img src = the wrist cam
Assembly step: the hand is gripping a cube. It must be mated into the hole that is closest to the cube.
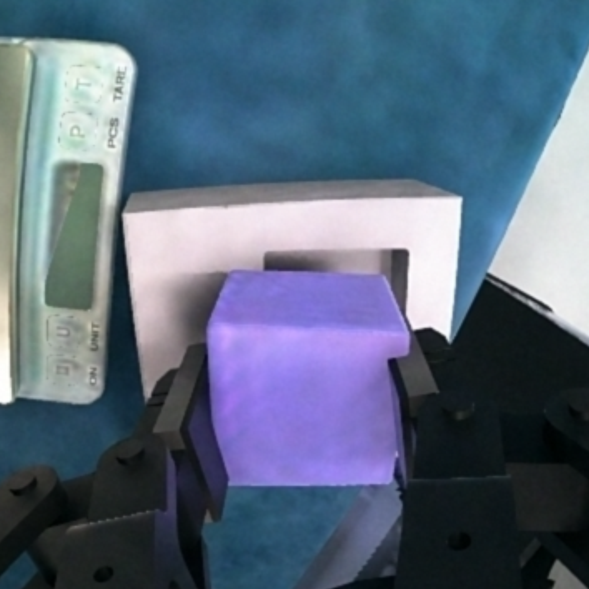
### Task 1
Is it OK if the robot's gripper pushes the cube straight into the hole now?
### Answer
Not yet. Tilt the cube's rear end 13° right, pivoting on its leading end. Move the cube 9.5 mm right and 2.6 mm up in the image. Then push it straight in.
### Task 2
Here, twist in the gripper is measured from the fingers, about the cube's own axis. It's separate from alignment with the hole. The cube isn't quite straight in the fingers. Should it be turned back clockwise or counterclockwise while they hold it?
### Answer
It should be turned back counterclockwise, 10 degrees.
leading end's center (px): (307, 337)
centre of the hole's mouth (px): (337, 316)
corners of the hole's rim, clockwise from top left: (261, 252), (411, 243), (401, 372), (265, 388)
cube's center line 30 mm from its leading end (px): (307, 401)
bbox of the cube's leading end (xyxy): [226, 268, 387, 400]
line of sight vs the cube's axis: 25°
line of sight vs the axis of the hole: 28°
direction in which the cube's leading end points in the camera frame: [0.07, -0.40, 0.92]
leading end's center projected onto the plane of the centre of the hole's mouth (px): (301, 328)
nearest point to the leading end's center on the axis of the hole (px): (344, 325)
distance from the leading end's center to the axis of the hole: 9.8 mm
